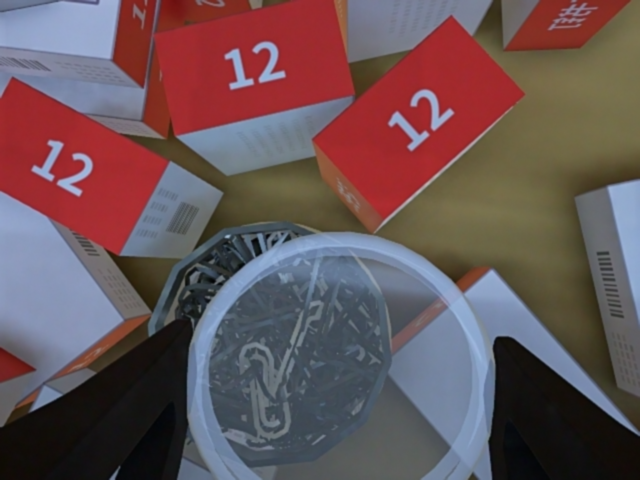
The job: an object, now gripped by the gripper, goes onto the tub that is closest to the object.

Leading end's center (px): (339, 378)
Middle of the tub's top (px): (268, 343)
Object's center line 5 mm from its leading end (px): (339, 386)
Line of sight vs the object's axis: 17°
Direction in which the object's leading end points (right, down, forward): [0.04, -0.08, 1.00]
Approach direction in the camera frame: [0.04, 0.04, 1.00]
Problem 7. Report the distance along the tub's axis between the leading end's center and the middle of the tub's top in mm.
Can't tell exactly when looking along the axis: about 0 to 13 mm. A look from the side would help.
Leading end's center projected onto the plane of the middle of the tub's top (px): (339, 372)
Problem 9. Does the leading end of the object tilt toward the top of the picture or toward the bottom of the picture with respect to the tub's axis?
Up
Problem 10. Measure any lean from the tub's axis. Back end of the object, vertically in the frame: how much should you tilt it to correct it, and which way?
7°, up
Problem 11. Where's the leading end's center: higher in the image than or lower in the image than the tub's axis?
Lower
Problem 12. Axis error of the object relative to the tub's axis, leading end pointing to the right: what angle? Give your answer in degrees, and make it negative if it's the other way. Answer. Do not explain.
0
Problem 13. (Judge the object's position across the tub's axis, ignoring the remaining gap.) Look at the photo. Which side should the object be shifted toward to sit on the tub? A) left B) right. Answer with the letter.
A
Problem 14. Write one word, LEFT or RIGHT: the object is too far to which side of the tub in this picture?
RIGHT
